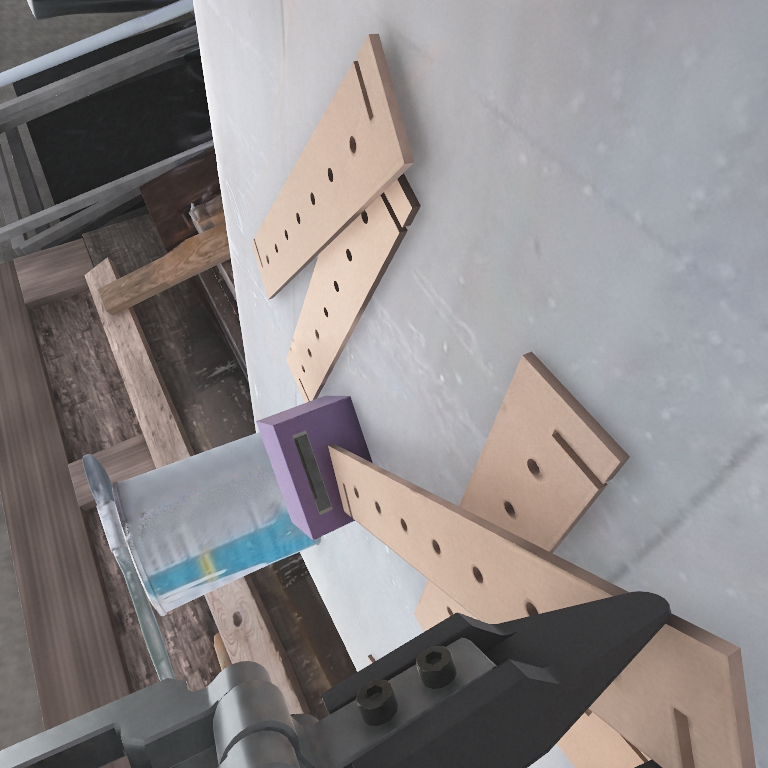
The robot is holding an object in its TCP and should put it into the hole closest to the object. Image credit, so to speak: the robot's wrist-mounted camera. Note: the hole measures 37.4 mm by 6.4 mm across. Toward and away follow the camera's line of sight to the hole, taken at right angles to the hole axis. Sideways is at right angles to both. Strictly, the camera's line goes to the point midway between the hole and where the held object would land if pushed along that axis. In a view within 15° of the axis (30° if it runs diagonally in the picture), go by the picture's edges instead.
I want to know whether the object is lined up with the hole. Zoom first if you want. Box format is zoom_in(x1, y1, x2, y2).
zoom_in(280, 380, 500, 600)
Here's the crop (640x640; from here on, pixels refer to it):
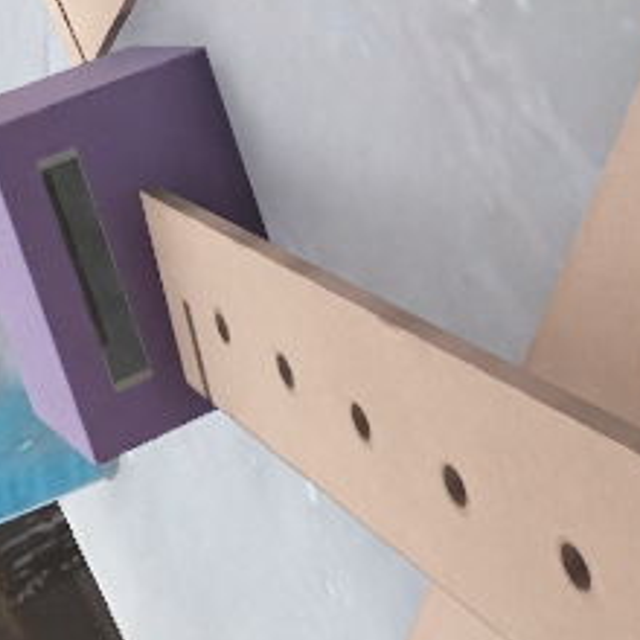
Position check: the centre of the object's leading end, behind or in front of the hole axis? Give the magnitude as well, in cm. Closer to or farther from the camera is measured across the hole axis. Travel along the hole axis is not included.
behind, 1.3 cm
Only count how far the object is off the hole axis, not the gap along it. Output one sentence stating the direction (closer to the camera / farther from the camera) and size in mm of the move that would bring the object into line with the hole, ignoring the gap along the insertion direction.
Move it 13 mm closer to the camera.
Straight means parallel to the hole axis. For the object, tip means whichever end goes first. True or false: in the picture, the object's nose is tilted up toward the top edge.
True
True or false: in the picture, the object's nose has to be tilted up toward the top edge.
False
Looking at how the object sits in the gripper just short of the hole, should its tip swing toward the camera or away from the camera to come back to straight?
Its tip should swing 2° away from the camera.
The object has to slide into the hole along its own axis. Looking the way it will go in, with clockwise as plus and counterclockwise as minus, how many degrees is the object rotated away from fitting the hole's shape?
+4°
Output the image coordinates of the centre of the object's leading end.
[172, 285]
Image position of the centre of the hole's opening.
[95, 270]
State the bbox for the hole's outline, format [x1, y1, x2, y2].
[40, 156, 149, 383]
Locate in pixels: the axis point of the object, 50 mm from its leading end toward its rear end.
[290, 363]
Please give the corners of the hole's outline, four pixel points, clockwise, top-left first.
[40, 170], [76, 156], [149, 367], [114, 383]
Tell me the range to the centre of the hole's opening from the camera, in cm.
27.3 cm
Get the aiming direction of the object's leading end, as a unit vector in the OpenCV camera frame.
[-0.40, -0.06, 0.91]
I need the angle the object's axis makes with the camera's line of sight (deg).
23 degrees
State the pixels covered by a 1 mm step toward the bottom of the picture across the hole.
6.2
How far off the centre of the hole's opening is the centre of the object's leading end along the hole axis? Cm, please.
0.1 cm
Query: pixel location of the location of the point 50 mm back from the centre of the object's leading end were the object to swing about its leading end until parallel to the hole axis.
[289, 336]
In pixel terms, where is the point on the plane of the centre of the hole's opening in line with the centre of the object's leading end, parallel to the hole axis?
[169, 283]
